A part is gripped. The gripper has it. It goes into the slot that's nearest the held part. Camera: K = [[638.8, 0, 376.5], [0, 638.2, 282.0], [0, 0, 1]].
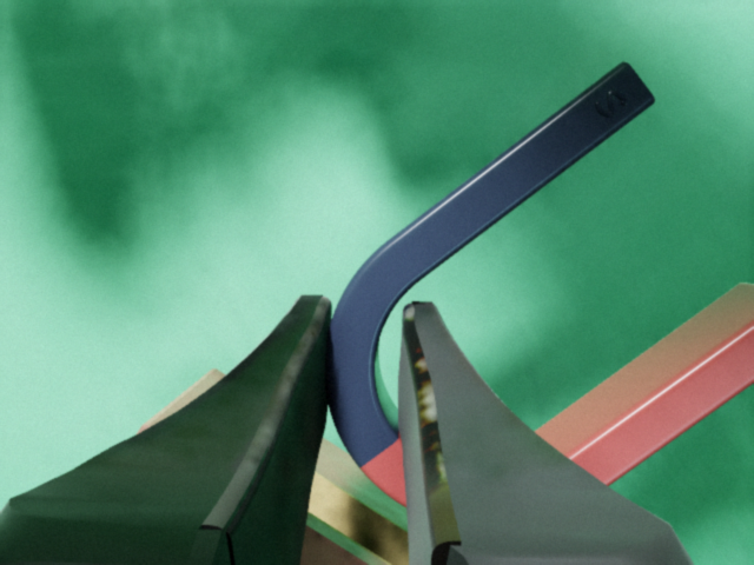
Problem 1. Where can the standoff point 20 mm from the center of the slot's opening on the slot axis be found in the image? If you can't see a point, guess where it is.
[400, 443]
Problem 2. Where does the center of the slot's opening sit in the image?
[351, 516]
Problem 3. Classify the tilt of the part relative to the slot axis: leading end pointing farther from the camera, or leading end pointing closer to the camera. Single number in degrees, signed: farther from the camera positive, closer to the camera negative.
0
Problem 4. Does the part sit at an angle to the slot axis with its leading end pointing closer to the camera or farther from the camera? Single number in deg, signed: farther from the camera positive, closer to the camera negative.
0
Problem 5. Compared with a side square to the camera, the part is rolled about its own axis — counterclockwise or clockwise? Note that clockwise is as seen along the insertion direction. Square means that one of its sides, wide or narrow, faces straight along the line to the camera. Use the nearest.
Counterclockwise
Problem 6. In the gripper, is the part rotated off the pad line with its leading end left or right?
Left
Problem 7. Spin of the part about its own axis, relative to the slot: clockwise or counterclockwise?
Clockwise
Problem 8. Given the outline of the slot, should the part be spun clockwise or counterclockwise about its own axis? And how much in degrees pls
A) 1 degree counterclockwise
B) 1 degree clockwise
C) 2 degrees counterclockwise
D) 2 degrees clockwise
C
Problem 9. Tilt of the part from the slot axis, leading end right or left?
Left
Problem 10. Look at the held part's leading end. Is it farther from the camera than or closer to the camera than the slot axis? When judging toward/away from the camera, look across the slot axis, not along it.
Closer
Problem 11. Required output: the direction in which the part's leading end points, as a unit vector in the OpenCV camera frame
[-0.79, 0.60, 0.07]
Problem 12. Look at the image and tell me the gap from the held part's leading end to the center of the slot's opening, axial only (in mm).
19.1 mm
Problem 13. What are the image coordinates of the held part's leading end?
[360, 449]
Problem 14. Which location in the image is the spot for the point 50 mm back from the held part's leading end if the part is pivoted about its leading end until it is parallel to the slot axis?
[504, 234]
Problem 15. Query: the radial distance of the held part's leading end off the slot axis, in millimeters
22.3 mm
